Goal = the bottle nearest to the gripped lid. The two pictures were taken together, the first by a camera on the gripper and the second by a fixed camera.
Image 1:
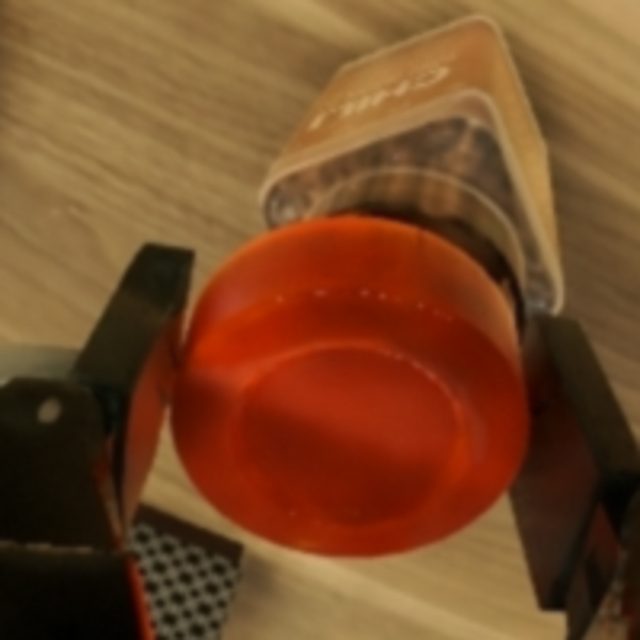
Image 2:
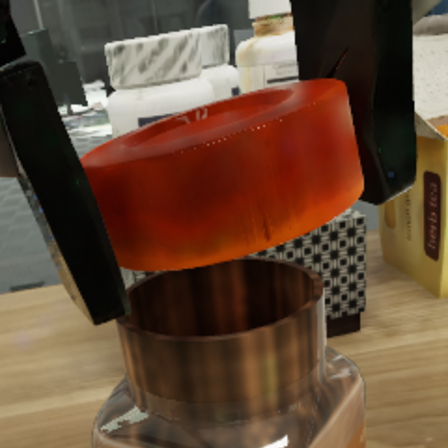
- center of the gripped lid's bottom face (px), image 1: (351, 362)
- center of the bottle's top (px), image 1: (396, 319)
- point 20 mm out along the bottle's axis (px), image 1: (380, 395)
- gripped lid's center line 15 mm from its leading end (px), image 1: (348, 436)
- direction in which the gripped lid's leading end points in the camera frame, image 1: [-0.03, -0.44, 0.90]
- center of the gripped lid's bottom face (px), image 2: (230, 215)
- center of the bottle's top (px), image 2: (216, 292)
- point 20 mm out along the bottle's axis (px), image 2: (202, 178)
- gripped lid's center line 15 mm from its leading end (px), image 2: (207, 126)
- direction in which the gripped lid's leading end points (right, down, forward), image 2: [0.28, 0.85, 0.45]
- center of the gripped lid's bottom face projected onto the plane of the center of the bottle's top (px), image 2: (237, 284)
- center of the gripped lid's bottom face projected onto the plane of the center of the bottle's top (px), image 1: (364, 317)

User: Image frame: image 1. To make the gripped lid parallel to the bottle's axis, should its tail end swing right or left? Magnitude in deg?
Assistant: left, 8°

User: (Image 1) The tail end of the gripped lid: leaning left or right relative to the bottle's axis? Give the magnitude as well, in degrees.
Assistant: right, 8°

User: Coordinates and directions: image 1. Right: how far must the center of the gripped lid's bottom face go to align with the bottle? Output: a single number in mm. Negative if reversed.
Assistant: 4.6

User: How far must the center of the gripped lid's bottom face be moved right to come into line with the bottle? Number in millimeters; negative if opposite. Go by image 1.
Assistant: 4.6

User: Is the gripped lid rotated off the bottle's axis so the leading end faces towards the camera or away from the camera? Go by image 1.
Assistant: towards

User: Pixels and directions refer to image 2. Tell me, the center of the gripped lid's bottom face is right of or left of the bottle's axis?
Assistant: right
